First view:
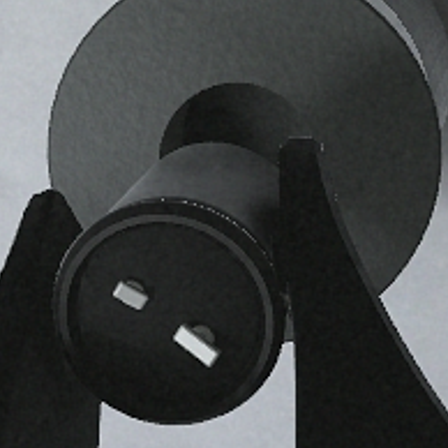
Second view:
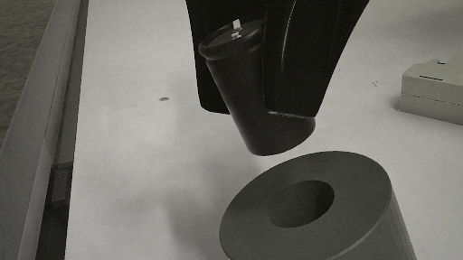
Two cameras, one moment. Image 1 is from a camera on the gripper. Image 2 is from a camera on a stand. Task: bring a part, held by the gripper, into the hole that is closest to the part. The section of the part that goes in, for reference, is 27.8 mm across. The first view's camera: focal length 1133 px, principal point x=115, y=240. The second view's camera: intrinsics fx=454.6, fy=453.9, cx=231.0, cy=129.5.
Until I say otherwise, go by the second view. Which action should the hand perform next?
Shift the part 4 mm to the left and 2 mm nearer to the camera. Then slide it straight in.
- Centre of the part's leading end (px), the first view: x=216, y=227
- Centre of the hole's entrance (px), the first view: x=236, y=161
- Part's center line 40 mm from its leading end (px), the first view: x=170, y=308
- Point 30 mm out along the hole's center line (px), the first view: x=213, y=199
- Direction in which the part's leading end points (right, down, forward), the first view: [0.23, -0.26, 0.94]
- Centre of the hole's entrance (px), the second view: x=299, y=202
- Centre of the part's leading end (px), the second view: x=281, y=135
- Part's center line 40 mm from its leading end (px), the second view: x=240, y=40
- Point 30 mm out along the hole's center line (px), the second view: x=272, y=141
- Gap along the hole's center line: 30 mm
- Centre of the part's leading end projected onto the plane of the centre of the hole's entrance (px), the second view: x=307, y=195
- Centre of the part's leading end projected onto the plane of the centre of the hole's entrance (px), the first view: x=238, y=186
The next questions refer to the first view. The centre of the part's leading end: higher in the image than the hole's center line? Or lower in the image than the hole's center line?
Lower
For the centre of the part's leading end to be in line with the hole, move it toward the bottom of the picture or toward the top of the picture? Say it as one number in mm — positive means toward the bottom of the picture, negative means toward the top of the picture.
-5
